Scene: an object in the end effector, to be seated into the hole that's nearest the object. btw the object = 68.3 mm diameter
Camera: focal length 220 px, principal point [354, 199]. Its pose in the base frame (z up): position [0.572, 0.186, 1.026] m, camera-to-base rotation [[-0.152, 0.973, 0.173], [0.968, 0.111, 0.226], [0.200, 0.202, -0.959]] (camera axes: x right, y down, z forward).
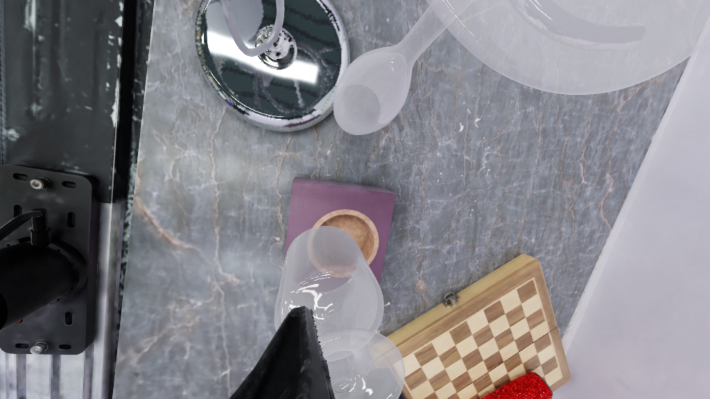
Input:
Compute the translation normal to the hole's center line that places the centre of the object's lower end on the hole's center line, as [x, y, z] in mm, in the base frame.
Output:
[-0.6, 24.8, 0.0]
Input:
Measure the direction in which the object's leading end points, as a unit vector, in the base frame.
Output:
[-0.02, -0.01, -1.00]
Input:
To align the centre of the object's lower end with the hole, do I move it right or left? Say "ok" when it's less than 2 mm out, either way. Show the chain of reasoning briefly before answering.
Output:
Leading end at [324, 260], hole at [344, 244]
Gap along the axis ≈ 40.1 mm
Pushed straight in, it lands at [321, 243]
Its miss has a component of 21.5 px left
Scale that way ≈ 0.92 px/mm
Offset = 21.5 / 0.92 = 23.4 mm
So: Right
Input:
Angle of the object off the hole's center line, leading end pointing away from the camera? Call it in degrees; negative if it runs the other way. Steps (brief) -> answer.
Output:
If it were straight, the object would be seen about 27° from end-on
It's seen about 28° from end-on
Its rear end leans 28 - 27 = 1° away from the camera, so its leading end points towards the camera
So: -1
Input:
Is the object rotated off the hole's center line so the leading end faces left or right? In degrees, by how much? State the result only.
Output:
0 deg
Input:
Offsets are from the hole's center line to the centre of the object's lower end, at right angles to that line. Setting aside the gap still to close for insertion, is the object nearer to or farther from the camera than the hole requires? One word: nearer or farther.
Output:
nearer
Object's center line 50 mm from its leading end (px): [329, 295]
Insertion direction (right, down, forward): [-0.20, -0.20, 0.96]
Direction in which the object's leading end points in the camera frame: [-0.21, -0.22, 0.95]
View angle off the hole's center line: 25 deg
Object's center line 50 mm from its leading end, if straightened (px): [328, 294]
